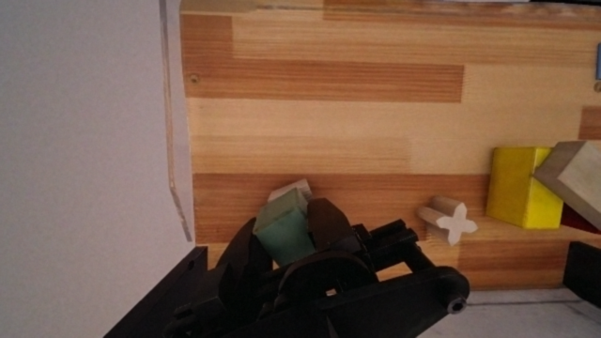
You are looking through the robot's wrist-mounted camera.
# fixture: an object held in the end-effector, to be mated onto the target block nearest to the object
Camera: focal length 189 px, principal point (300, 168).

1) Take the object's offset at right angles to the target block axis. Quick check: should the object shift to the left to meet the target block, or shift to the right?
It should shift to the right.
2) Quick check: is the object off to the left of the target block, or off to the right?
It's off to the left.
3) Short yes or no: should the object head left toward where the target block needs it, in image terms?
No
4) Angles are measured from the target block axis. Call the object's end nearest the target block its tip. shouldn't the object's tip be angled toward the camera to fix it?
no
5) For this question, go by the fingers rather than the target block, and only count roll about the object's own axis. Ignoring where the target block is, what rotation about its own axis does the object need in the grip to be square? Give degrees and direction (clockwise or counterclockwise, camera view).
8° clockwise
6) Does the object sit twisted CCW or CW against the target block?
It sits twisted 11° CCW.
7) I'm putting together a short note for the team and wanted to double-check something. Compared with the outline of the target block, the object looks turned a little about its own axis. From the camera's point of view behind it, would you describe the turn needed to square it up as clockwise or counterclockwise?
Clockwise
